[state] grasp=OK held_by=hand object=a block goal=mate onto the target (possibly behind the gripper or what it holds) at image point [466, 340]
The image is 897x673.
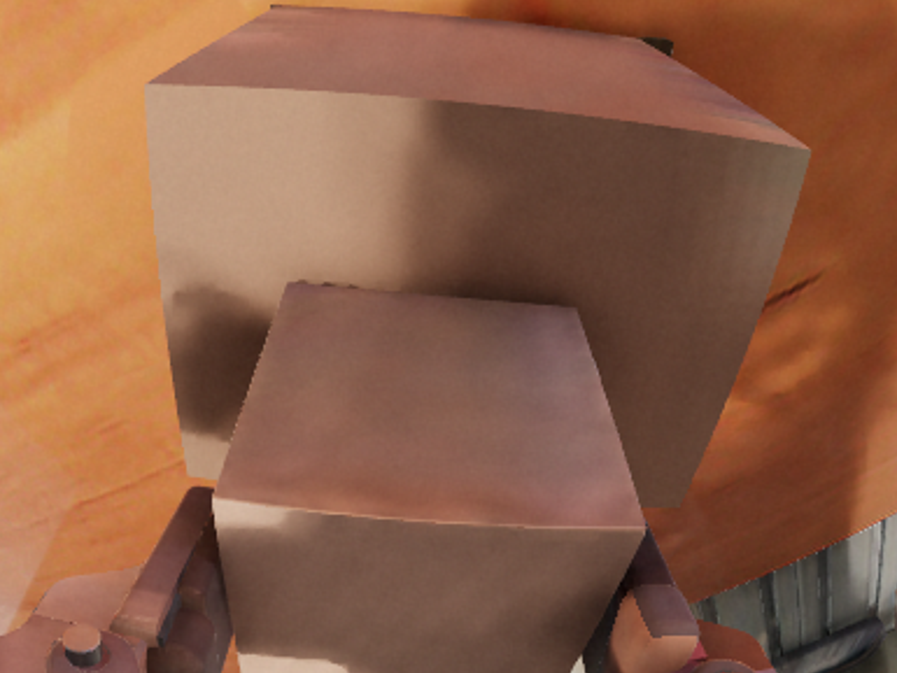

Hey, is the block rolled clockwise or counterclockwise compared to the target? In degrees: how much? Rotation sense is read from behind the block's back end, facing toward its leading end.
1° clockwise

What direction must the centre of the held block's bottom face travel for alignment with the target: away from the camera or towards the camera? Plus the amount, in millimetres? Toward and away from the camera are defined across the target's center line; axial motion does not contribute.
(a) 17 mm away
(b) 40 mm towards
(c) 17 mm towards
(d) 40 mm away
c

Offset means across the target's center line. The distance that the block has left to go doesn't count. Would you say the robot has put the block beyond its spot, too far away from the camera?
Yes

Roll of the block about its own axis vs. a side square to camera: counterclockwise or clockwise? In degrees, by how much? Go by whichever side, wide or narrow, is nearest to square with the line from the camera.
5° clockwise
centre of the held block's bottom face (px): (418, 407)
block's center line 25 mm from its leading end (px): (416, 489)
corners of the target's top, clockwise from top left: (142, 83), (813, 148), (680, 507), (186, 476)
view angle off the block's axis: 40°
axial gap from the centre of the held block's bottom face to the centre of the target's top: 1 mm
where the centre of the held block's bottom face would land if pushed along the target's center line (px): (418, 404)
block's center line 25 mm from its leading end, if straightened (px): (416, 489)
